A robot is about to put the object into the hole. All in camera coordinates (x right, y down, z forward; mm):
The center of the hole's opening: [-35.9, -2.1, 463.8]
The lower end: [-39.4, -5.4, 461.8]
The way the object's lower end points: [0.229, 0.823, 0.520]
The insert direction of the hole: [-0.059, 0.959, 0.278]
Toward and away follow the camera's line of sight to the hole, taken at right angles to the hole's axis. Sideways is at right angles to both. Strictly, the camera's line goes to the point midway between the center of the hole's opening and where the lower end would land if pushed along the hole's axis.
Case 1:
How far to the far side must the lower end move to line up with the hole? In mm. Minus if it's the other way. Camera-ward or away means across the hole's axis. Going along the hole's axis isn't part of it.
0.7
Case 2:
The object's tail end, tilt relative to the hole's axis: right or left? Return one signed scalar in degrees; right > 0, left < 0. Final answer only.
-17.6
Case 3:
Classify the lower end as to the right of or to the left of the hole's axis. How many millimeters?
3.7 mm left
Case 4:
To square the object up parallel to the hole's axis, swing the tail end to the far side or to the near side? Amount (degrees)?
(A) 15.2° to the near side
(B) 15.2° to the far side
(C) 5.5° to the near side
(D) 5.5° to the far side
B
